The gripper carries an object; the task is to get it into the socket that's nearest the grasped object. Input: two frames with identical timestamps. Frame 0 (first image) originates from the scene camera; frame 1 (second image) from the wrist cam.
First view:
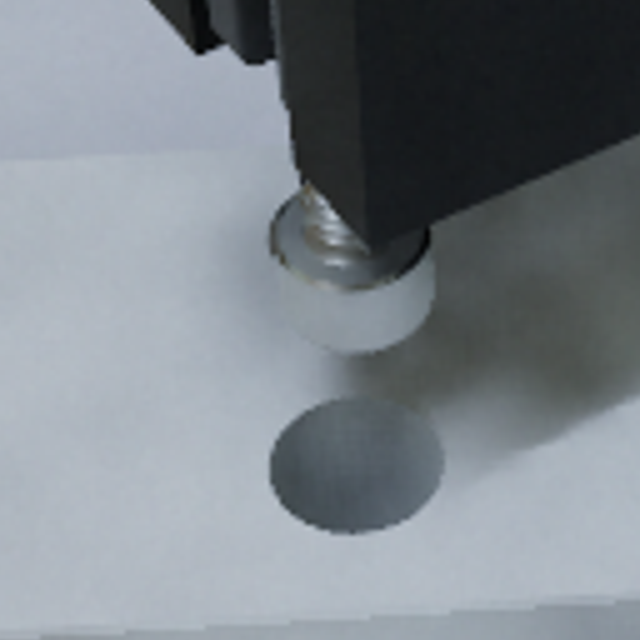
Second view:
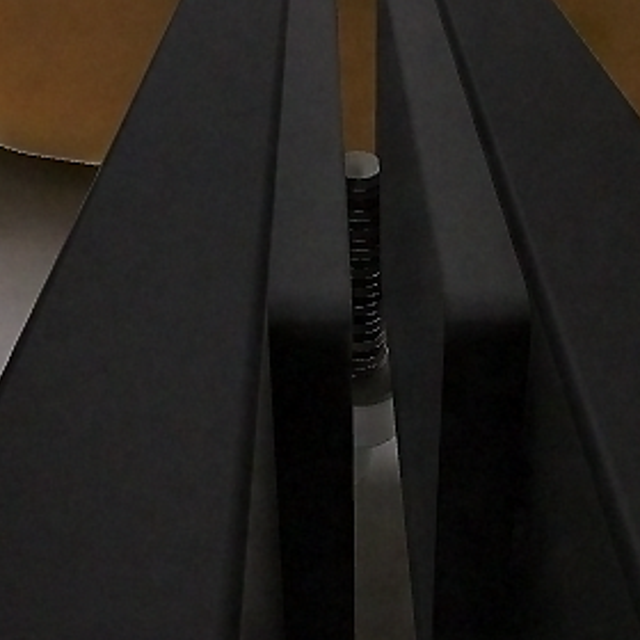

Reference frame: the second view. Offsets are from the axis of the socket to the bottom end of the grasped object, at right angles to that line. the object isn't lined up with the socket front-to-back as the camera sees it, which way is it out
forward, toward the camera
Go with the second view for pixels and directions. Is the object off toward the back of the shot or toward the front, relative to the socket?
Toward the front
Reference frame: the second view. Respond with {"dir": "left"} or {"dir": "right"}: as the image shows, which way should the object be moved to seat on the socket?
{"dir": "left"}
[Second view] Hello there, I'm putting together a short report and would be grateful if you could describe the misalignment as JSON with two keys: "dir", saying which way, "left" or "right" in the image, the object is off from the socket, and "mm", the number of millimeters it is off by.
{"dir": "right", "mm": 3.7}
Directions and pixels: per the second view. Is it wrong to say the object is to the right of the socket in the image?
No
